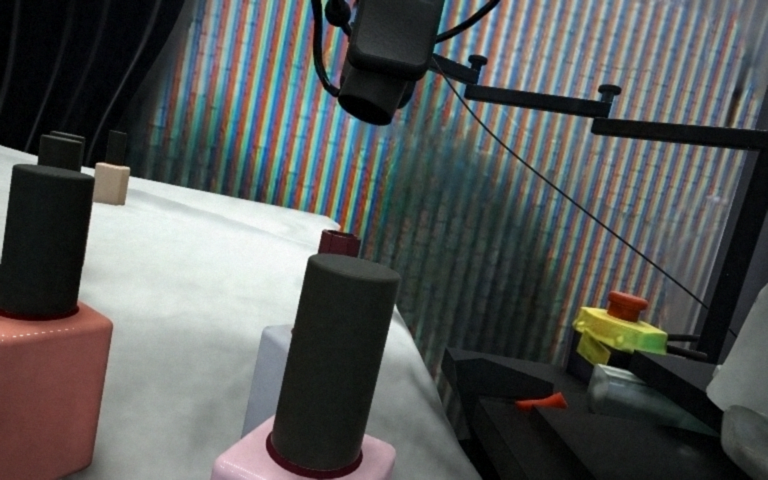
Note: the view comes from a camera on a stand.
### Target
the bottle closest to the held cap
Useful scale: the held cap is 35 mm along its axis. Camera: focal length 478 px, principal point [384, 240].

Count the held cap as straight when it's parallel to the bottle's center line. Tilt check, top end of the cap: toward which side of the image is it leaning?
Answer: Right

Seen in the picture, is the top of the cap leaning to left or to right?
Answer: right

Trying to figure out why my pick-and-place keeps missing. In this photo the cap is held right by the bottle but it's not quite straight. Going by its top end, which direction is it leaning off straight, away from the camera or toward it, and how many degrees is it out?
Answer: Away from the camera, 14°

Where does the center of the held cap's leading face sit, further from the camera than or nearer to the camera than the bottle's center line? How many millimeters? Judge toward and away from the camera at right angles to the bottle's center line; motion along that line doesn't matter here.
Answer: Can't tell exactly from this view: somewhere between 5.0 mm nearer and 5.0 mm further. A closer look or another angle would help.
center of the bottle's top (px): [342, 234]
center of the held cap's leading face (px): [364, 111]
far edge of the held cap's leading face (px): [361, 120]
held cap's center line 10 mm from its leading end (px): [376, 81]
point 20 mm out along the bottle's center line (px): [356, 169]
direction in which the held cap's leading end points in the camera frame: [-0.37, 0.92, -0.13]
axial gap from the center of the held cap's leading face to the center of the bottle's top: 36.6 mm
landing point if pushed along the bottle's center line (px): [337, 233]
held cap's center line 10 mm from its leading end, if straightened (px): [371, 76]
